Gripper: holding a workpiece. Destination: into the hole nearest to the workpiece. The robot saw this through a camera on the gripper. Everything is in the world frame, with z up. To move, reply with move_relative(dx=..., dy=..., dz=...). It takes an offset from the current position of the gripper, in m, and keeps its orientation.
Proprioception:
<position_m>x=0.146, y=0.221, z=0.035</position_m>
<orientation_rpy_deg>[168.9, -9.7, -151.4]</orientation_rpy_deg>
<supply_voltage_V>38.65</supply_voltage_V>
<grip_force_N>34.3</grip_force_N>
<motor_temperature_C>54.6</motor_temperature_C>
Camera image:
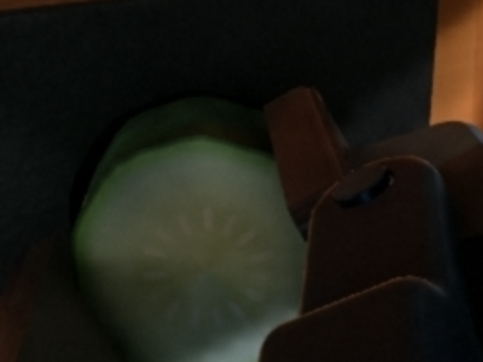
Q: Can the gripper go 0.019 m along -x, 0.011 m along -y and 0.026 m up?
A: move_relative(dx=-0.019, dy=-0.011, dz=0.026)
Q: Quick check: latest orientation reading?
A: [168.9, -9.7, -151.4]
